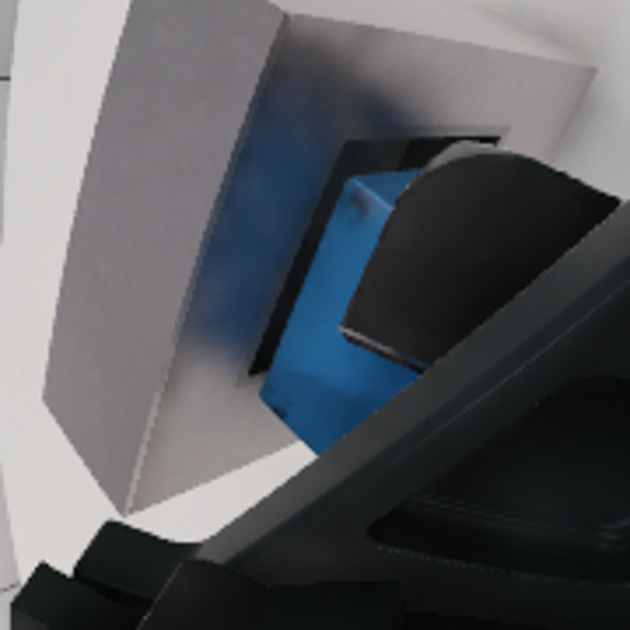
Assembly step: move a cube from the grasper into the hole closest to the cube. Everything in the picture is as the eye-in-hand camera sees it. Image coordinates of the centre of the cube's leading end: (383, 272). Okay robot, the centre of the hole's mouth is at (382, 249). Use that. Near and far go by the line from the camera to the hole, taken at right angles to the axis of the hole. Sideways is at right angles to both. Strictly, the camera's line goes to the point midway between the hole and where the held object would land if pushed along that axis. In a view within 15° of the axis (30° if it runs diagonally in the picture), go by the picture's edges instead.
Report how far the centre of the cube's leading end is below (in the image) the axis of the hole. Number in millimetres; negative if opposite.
+3.3

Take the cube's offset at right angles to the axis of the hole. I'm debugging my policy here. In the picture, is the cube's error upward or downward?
Downward
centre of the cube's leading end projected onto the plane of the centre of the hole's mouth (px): (377, 268)
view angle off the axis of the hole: 64°

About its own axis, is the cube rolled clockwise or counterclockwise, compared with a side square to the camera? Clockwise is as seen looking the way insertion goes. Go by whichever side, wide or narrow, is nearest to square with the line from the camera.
counterclockwise

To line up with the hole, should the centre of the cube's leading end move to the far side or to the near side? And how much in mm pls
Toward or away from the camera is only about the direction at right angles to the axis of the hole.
3.9 mm to the near side

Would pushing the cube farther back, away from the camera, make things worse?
Yes
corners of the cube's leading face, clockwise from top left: (344, 174), (497, 159), (408, 335), (255, 397)

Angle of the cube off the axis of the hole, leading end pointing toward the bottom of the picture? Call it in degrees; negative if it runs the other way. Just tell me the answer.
+1
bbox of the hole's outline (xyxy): [246, 135, 501, 377]

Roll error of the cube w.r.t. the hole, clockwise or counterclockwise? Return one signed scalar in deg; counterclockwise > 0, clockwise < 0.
0
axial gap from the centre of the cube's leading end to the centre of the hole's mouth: 1.5 mm
